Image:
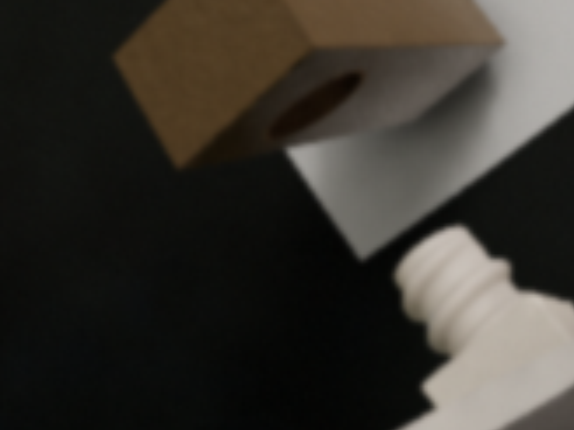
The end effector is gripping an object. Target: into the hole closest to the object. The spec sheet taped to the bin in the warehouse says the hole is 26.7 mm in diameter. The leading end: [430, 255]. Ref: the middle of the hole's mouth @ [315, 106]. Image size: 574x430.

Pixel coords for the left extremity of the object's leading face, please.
[395, 281]

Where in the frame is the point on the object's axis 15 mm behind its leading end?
[470, 305]

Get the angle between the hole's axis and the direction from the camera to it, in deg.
76

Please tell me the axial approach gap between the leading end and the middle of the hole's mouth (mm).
44.4

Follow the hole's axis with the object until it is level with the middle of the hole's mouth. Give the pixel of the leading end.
[319, 97]

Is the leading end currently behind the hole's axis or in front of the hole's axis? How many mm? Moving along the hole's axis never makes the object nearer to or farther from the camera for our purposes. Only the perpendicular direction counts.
Hard to tell from this view: somewhere between 14.0 mm in front and 1.0 mm behind. I'd look again from closer, or from another side.

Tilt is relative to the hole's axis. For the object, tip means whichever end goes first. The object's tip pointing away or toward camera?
away

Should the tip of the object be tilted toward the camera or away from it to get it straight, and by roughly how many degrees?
Toward the camera, 20°
